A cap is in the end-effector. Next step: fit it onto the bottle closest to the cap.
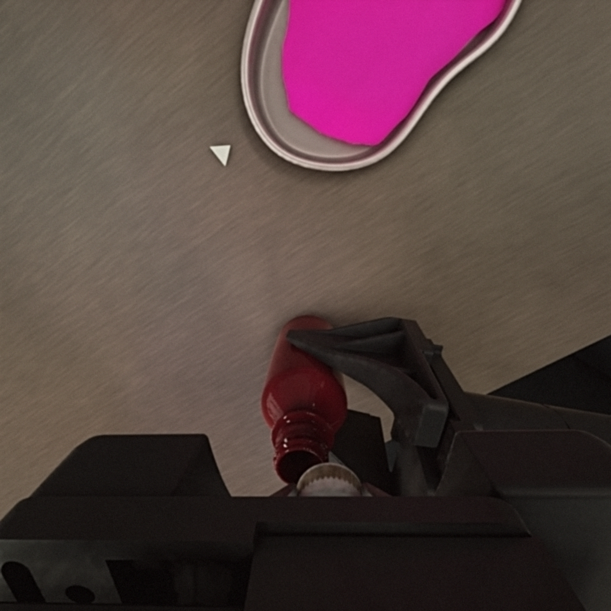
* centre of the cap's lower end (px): (329, 493)
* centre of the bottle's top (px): (300, 468)
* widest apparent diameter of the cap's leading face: 66 px
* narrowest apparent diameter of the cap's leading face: 60 px
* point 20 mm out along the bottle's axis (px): (298, 507)
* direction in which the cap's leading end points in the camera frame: [0.03, -0.12, 0.99]
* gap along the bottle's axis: 6.8 mm
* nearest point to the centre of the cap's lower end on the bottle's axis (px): (299, 480)
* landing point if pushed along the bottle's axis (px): (328, 480)
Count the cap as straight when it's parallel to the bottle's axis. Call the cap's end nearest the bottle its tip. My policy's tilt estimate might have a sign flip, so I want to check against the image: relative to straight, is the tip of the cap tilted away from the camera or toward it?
The tip is tilted away from the camera.
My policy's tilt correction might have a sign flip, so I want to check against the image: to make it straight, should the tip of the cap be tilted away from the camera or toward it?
The tip should be tilted toward the camera.
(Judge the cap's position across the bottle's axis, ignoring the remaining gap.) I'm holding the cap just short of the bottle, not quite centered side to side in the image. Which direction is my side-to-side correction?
Leftward.
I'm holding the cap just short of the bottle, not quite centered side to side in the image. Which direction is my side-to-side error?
Rightward.
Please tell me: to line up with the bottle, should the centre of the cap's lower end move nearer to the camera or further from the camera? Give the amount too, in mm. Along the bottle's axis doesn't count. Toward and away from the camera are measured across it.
nearer, 7.2 mm
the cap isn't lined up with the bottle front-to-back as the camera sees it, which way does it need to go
forward, toward the camera
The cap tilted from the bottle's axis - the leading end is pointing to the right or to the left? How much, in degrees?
0 degrees
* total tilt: 12 degrees
